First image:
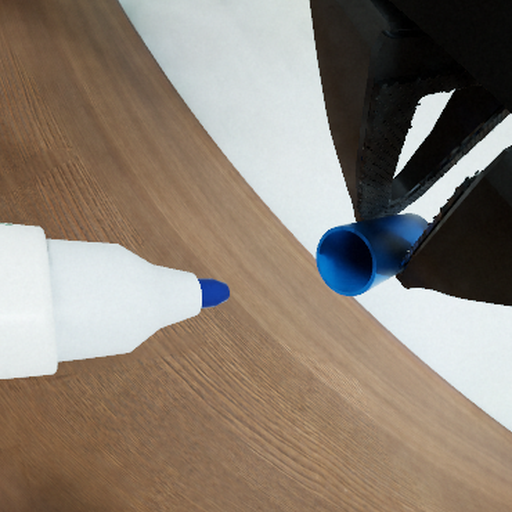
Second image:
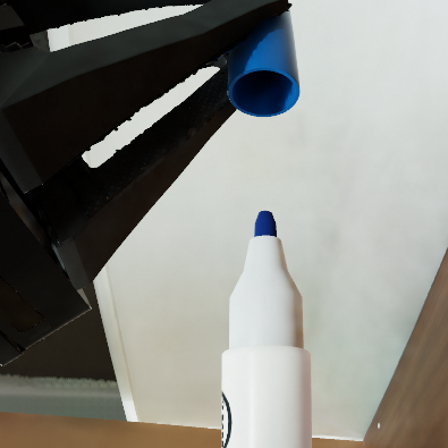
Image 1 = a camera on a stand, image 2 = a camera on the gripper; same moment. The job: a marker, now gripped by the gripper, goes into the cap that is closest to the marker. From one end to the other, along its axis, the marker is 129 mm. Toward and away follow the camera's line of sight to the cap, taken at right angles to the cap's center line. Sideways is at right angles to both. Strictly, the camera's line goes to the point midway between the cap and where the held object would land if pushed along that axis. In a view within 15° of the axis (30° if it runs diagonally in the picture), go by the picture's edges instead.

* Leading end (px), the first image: (228, 291)
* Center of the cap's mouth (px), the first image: (344, 261)
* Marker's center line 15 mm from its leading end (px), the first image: (136, 297)
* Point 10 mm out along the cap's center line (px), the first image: (317, 271)
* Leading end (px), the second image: (265, 210)
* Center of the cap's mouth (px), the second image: (263, 93)
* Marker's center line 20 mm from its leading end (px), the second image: (265, 311)
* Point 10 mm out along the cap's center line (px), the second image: (264, 123)
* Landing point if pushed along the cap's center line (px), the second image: (262, 98)
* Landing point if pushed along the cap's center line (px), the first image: (340, 254)

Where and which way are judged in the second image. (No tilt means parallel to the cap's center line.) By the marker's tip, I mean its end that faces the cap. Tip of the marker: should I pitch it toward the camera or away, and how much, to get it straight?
Away, 11°

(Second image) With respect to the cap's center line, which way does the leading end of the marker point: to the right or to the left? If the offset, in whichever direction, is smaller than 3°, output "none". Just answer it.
none

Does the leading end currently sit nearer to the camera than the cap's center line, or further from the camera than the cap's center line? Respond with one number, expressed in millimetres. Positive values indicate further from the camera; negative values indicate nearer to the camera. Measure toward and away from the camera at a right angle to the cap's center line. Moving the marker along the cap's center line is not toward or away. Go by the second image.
1.6
